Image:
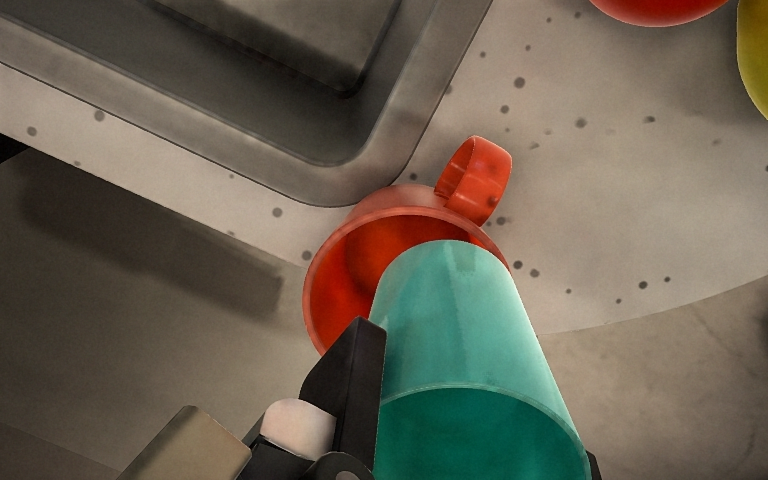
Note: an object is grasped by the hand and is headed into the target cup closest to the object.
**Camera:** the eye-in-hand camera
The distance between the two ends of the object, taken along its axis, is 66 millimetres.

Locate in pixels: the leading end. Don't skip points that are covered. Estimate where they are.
(445, 300)

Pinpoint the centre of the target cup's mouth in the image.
(408, 308)

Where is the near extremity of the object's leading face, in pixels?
(442, 237)

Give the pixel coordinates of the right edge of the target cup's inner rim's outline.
(508, 302)

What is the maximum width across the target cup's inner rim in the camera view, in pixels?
198 px

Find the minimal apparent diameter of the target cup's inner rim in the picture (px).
176 px

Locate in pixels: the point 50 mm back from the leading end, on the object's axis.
(452, 431)

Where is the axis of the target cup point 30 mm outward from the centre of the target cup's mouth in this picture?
(408, 367)

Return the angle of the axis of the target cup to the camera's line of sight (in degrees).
27 degrees

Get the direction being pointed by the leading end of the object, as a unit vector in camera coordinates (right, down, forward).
[0.05, -0.46, 0.89]

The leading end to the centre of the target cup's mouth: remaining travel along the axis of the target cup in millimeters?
5 mm

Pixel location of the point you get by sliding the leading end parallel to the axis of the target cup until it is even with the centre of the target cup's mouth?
(444, 291)

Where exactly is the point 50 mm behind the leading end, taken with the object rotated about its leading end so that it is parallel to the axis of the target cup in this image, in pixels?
(458, 413)

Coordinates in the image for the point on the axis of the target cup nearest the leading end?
(408, 316)

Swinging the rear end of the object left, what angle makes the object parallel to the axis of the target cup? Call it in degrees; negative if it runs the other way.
-1

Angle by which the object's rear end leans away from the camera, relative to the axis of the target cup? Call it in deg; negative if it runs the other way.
+5

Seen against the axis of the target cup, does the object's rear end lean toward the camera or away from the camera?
away

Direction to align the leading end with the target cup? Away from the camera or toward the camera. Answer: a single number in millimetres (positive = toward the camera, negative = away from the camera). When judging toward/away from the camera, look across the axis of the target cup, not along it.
-4

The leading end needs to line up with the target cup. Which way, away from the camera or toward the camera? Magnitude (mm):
away, 4 mm
